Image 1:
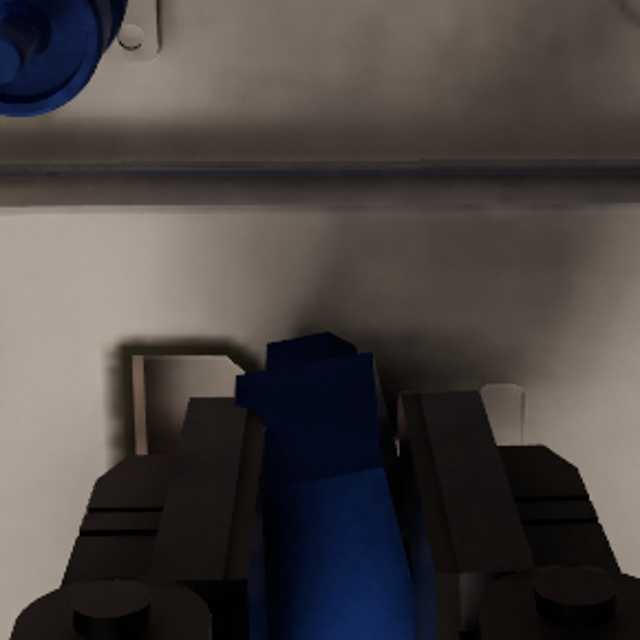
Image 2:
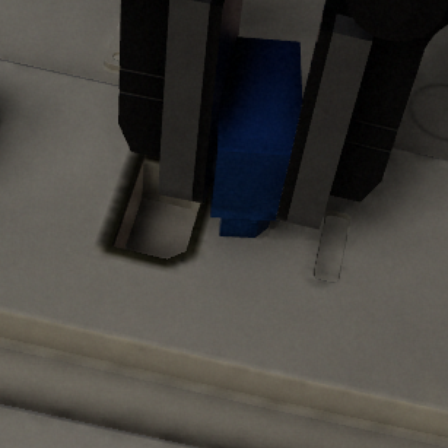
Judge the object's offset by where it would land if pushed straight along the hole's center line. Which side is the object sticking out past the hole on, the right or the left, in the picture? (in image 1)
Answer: right
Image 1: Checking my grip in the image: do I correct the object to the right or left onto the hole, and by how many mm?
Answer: Left, 12.0 mm
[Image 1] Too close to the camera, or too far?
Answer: Too close.
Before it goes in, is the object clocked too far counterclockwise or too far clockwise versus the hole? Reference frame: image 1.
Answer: counterclockwise
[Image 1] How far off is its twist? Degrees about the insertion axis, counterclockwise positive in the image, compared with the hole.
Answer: +12
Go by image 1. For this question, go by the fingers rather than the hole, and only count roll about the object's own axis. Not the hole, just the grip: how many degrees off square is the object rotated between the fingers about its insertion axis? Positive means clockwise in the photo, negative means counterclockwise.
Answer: -11°
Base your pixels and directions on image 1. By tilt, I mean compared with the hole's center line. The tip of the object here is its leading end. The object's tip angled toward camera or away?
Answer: toward
